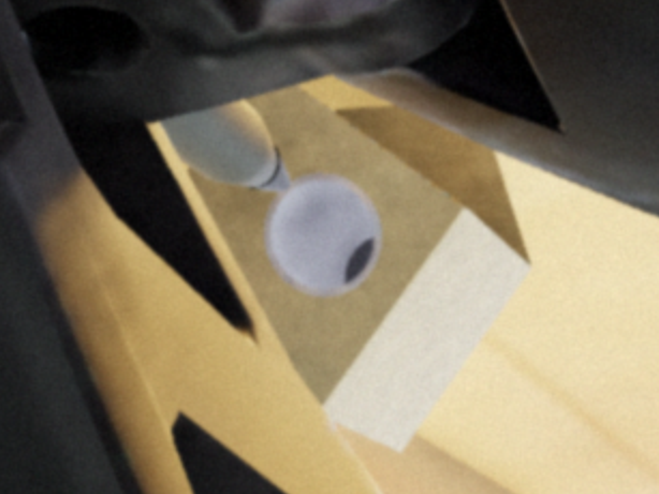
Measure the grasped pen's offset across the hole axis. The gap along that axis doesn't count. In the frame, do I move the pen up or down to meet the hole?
down
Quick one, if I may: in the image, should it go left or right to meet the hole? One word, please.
right
